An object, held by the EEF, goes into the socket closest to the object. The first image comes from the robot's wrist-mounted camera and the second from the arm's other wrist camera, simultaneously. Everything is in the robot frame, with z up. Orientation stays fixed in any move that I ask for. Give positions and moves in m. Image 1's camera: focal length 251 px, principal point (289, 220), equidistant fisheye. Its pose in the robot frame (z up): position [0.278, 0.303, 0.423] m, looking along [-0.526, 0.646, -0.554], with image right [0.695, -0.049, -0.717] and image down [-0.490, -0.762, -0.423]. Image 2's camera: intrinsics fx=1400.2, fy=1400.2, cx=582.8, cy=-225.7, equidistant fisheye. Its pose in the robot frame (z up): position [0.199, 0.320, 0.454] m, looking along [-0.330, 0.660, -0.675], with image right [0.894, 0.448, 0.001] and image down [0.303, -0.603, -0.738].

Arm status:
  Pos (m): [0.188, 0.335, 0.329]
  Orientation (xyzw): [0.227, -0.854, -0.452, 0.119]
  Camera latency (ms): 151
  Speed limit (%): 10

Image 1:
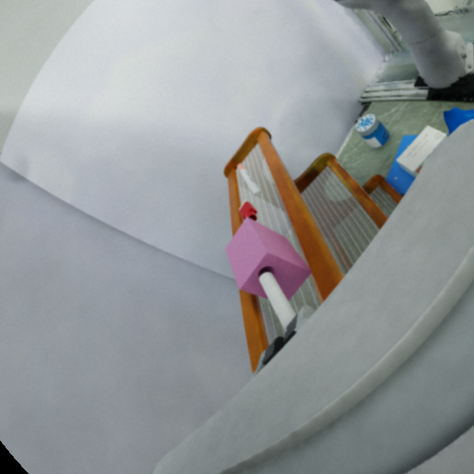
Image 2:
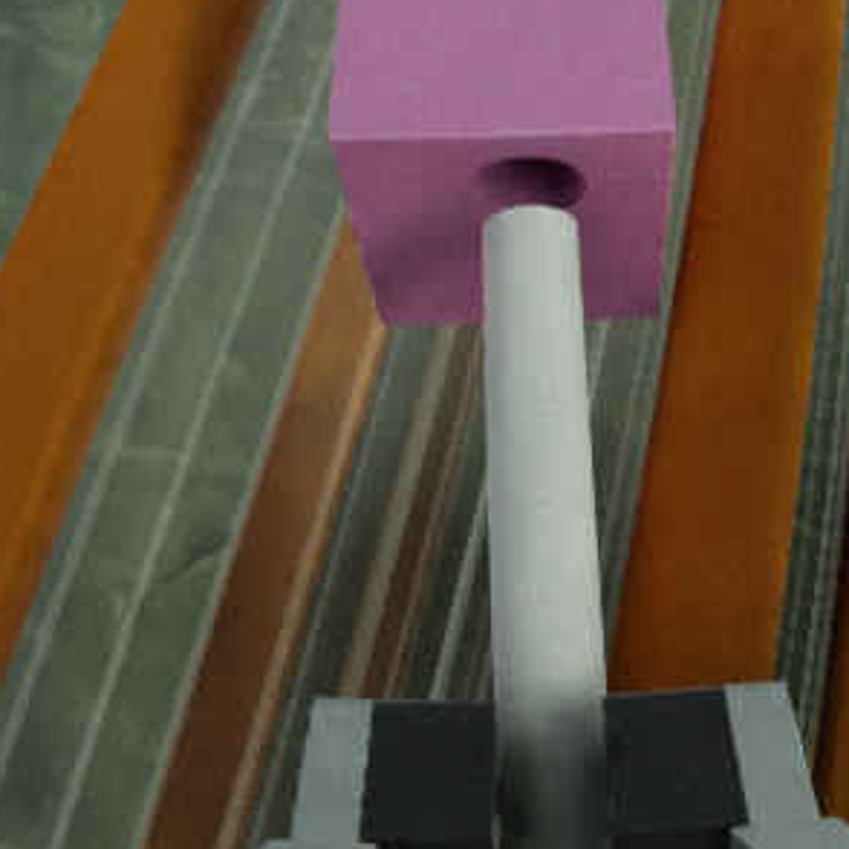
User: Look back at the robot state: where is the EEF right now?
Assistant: [0.188, 0.335, 0.329]
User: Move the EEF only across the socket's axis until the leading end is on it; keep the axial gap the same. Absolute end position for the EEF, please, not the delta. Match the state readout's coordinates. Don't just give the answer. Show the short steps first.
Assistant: Now at [0.188, 0.335, 0.329]
Move by [0.000, 0.000, -0.003]
x: 0.188 + 0.000 = 0.188
y: 0.335 + 0.000 = 0.335
z: 0.329 - 0.003 = 0.326
Answer: [0.188, 0.335, 0.326]
